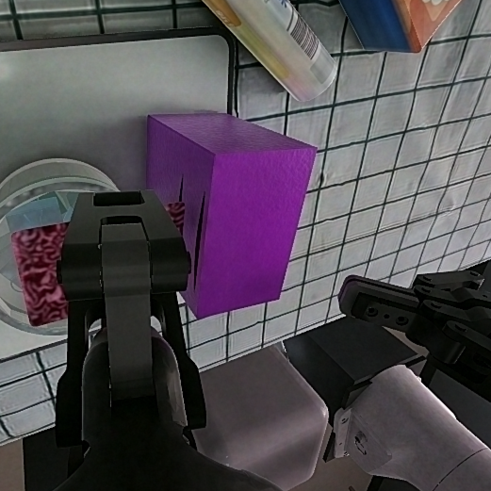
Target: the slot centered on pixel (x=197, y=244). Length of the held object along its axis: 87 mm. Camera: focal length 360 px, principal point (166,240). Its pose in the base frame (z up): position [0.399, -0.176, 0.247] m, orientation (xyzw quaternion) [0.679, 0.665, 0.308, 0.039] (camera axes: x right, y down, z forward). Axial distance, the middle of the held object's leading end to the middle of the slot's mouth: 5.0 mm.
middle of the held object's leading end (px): (182,245)
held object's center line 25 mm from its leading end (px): (141,255)
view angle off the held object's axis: 66°
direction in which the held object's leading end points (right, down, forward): [0.91, -0.19, 0.38]
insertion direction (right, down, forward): [0.93, -0.14, 0.34]
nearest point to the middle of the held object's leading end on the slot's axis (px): (189,245)
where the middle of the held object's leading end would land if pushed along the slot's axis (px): (190,244)
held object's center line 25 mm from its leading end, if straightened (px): (140,252)
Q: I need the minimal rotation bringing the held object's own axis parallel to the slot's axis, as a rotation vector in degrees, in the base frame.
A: [4, 0, -2]
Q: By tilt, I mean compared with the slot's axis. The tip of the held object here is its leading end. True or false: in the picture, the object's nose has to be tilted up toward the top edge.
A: False
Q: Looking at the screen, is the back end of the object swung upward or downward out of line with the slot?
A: downward
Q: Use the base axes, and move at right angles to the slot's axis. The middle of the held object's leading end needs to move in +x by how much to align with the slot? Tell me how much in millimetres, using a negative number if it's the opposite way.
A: -5
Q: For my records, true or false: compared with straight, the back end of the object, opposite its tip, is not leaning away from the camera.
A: True
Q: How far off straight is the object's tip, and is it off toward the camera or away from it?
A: 2°, away from the camera
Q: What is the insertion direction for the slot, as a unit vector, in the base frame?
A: [-0.03, 1.00, 0.00]
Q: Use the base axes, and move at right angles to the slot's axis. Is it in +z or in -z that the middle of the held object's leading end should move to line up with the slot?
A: +z
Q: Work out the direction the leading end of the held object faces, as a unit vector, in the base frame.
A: [-0.06, 1.00, -0.06]
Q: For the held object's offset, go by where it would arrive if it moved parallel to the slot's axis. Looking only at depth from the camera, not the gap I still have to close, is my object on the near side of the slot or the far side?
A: It's on the far side.
